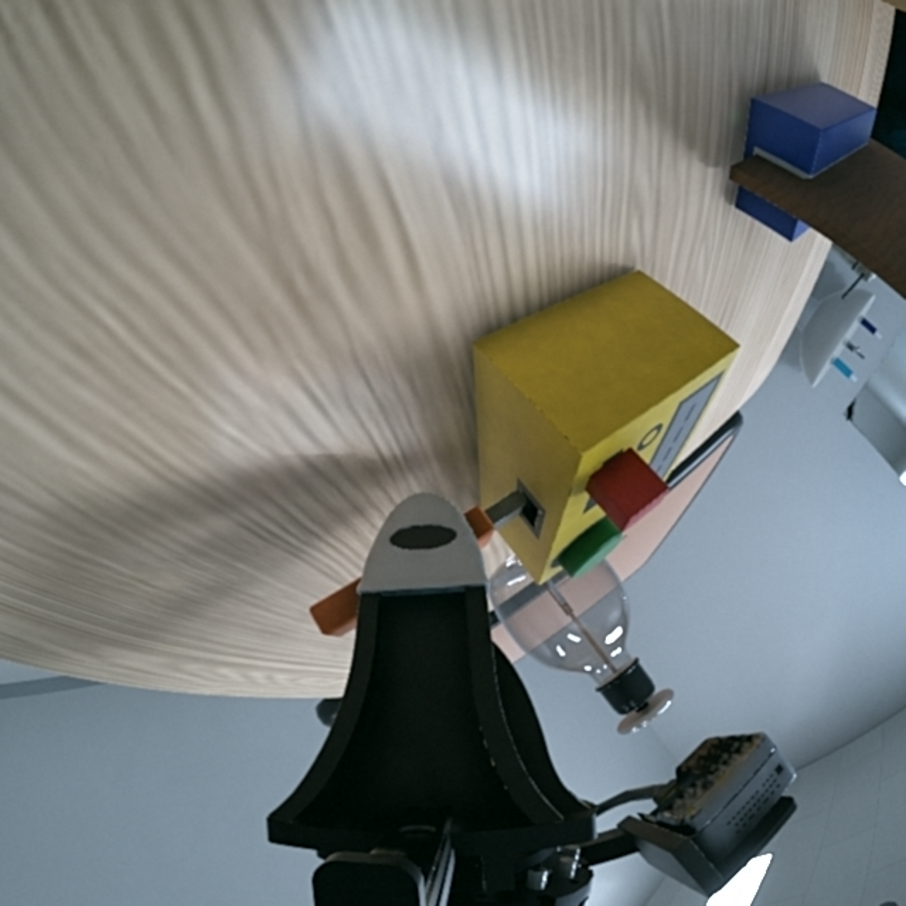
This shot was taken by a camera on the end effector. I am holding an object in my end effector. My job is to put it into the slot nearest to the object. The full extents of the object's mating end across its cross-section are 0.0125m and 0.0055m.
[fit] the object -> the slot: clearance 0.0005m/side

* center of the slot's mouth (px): (528, 510)
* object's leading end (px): (520, 500)
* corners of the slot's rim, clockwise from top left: (523, 491), (537, 509), (533, 527), (520, 511)
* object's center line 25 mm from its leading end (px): (454, 543)
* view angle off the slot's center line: 72 deg
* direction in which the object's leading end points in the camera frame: [0.83, -0.49, 0.26]
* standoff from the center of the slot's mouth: 3 mm
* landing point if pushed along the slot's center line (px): (528, 495)
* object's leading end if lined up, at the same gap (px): (520, 515)

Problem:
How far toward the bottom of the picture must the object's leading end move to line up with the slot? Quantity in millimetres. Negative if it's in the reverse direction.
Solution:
4

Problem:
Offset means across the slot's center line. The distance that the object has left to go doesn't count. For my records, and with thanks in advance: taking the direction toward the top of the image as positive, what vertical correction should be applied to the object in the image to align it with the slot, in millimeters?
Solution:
-4 mm

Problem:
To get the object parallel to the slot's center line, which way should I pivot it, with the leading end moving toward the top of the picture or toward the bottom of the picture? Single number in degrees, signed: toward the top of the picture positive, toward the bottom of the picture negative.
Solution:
-1

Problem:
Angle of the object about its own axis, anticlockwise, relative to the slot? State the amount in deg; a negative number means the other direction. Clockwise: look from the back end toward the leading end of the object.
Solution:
-11

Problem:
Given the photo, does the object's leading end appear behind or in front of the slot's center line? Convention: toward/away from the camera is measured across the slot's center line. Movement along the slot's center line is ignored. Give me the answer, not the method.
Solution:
in front

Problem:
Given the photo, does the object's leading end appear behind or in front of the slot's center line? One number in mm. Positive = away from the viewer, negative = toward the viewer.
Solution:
-8

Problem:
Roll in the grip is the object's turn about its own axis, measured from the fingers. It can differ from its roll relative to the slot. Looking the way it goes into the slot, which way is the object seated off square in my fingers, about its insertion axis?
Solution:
Clockwise
